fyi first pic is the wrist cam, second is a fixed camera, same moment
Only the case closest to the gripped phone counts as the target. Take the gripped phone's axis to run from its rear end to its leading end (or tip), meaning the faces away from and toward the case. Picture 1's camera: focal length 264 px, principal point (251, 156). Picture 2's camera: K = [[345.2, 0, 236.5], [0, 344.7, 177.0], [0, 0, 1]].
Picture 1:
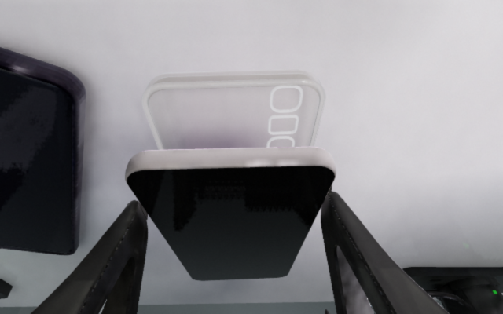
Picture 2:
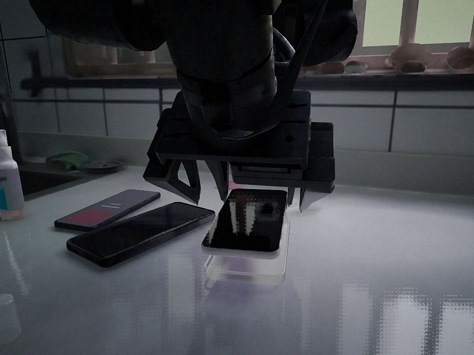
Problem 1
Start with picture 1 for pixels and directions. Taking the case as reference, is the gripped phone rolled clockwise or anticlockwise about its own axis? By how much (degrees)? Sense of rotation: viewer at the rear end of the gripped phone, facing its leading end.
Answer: clockwise, 1°
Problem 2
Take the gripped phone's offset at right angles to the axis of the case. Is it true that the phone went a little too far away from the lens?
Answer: Yes
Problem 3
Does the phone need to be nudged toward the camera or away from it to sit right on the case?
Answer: Toward it
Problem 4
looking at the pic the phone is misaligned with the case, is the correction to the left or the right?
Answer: to the right
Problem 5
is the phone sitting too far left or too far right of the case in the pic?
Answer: too far left
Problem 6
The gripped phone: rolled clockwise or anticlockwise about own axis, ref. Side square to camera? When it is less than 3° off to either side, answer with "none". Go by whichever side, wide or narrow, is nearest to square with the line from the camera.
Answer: none
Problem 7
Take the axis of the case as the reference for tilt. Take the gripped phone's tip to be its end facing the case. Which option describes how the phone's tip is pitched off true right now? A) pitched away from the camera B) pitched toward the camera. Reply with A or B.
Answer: B
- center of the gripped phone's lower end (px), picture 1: (237, 230)
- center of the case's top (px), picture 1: (240, 195)
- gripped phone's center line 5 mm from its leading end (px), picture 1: (237, 239)
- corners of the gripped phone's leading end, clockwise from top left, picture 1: (123, 147), (336, 143), (285, 265), (194, 268)
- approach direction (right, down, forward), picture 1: [-0.05, -0.74, 0.67]
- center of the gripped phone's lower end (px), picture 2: (251, 221)
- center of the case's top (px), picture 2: (253, 237)
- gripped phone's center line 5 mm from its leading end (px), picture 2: (251, 217)
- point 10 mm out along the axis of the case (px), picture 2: (253, 229)
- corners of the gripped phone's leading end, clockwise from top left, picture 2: (232, 194), (287, 196), (278, 261), (199, 255)
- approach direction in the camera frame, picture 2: [0.01, 0.97, 0.25]
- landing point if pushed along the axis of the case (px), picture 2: (251, 239)
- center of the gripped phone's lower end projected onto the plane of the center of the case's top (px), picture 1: (237, 199)
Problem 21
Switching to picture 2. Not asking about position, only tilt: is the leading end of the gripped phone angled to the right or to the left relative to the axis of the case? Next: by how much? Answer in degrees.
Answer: right, 1°
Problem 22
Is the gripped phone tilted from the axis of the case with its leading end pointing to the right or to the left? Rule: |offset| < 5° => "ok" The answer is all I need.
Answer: ok
